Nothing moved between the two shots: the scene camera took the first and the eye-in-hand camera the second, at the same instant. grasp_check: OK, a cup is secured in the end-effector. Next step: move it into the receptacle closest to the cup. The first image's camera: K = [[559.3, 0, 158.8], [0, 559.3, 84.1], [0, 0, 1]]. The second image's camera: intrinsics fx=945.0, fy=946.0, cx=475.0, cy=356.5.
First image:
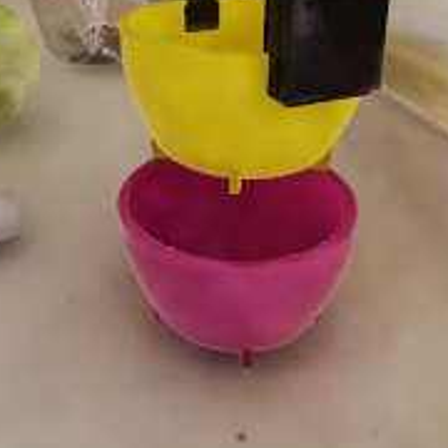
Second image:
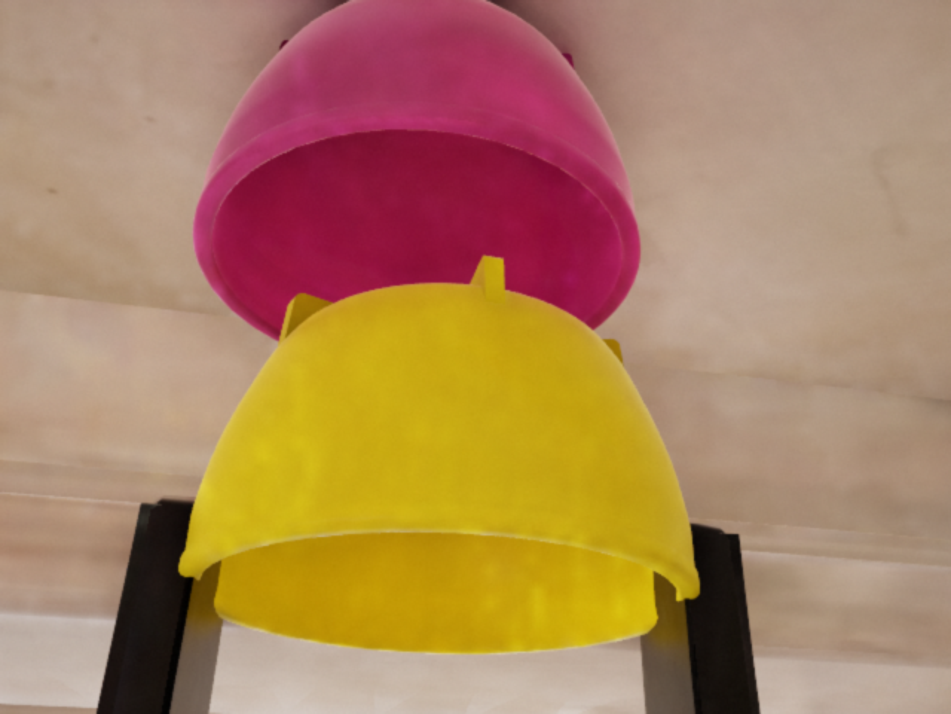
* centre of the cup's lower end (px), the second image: (449, 345)
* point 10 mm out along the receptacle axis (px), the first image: (234, 156)
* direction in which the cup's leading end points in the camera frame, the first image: [0.01, 0.94, 0.34]

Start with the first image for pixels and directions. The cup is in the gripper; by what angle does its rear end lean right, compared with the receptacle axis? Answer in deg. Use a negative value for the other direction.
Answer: 1

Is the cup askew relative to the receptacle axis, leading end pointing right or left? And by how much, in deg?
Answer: 1° left
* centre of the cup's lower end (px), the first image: (239, 150)

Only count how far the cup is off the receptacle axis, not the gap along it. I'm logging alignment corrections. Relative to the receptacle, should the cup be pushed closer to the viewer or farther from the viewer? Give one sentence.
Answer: It should be pushed closer to the viewer.
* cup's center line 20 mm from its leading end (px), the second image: (444, 487)
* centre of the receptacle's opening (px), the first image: (234, 192)
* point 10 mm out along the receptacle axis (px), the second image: (415, 337)
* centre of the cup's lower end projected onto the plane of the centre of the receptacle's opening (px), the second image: (450, 289)
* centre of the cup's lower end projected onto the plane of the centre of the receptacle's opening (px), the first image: (239, 181)
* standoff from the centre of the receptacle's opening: 9 mm
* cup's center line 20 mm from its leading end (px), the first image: (242, 76)
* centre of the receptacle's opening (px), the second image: (418, 273)

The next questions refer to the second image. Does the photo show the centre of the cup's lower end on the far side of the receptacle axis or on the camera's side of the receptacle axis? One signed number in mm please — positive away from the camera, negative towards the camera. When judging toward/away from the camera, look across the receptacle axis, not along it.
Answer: 4

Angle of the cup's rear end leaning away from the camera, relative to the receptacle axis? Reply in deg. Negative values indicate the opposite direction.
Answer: 1
